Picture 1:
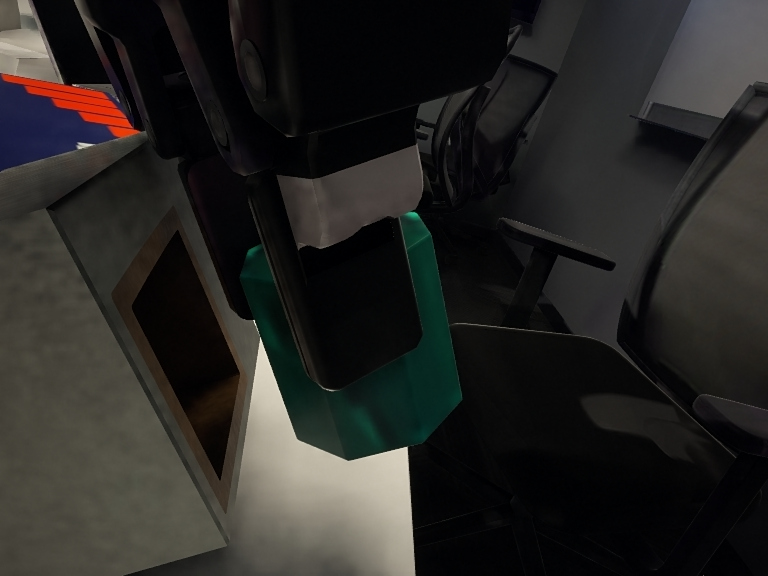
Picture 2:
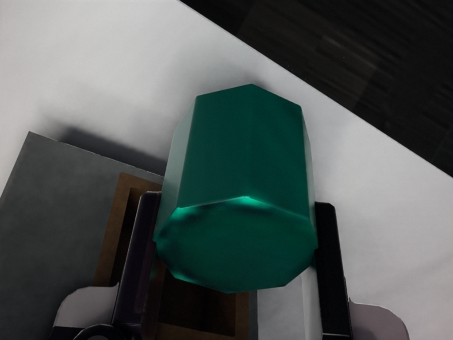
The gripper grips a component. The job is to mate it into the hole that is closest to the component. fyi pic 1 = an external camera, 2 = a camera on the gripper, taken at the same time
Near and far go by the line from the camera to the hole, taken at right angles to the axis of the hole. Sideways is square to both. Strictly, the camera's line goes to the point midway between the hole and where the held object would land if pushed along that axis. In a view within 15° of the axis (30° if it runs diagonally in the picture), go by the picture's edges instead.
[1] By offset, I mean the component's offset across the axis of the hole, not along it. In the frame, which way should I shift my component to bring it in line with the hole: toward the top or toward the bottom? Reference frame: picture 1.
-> top

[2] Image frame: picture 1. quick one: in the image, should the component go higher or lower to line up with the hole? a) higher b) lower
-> a
